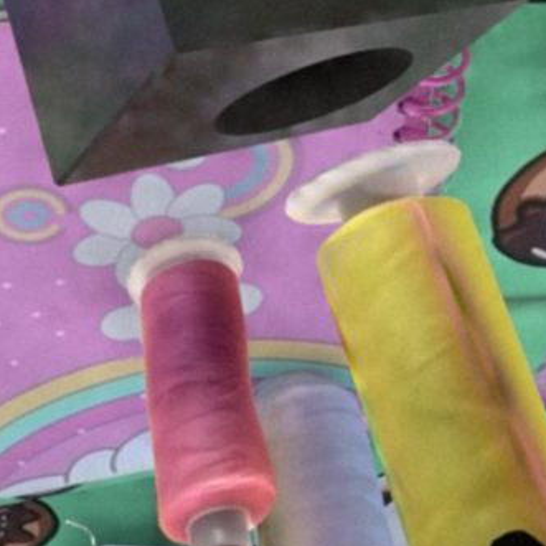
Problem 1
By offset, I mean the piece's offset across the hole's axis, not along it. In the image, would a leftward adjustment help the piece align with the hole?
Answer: Yes
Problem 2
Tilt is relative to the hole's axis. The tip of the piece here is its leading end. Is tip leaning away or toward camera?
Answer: away
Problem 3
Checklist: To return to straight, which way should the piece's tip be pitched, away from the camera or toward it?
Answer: The tip should be pitched 7° toward the camera.
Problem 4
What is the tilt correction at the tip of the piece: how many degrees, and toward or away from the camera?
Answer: 7° toward the camera
